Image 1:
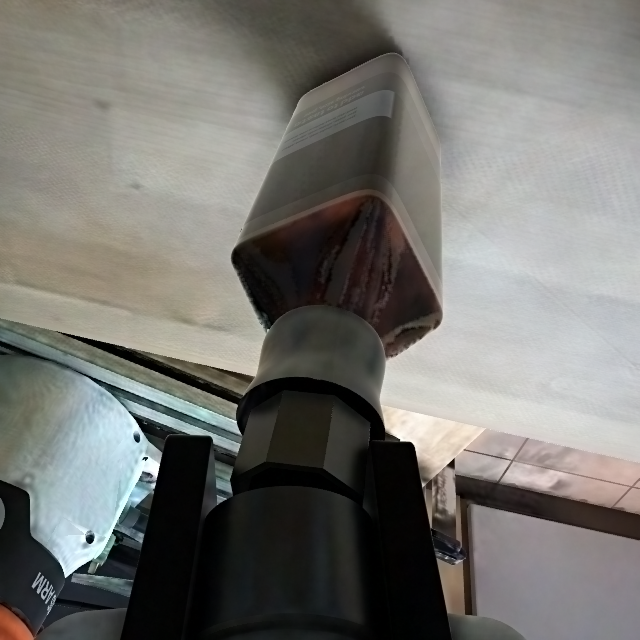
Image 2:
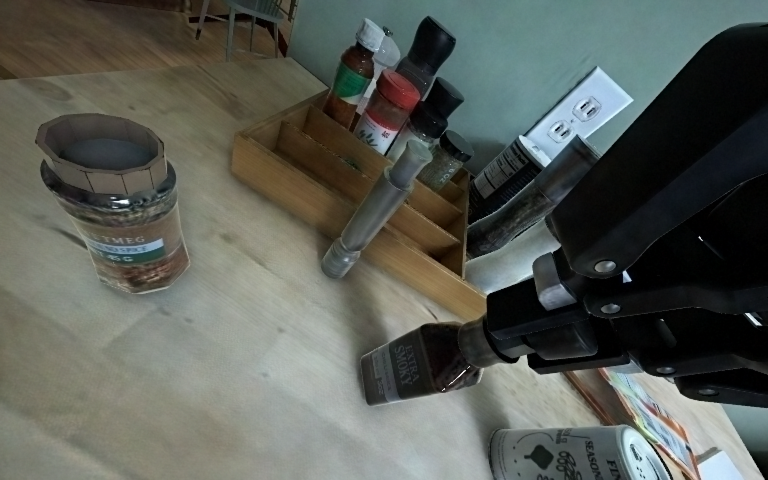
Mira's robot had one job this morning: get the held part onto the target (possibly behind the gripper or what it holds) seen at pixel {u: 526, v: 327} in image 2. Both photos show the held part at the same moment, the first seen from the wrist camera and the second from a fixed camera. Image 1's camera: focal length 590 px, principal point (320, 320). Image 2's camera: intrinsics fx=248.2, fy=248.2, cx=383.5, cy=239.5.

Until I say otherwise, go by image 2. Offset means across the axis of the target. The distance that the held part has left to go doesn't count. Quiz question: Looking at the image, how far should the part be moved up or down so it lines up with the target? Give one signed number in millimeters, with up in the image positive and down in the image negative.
+2 mm
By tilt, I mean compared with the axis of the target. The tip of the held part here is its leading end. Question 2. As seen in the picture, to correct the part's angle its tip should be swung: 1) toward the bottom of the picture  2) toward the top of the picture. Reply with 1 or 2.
1
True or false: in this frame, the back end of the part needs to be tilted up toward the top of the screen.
True
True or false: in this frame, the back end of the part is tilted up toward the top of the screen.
False
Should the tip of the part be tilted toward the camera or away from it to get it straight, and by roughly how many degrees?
Away from the camera, 8°
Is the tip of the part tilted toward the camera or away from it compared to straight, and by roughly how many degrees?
Toward the camera, 8°
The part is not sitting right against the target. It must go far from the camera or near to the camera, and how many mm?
Far from the camera, by 2 mm.
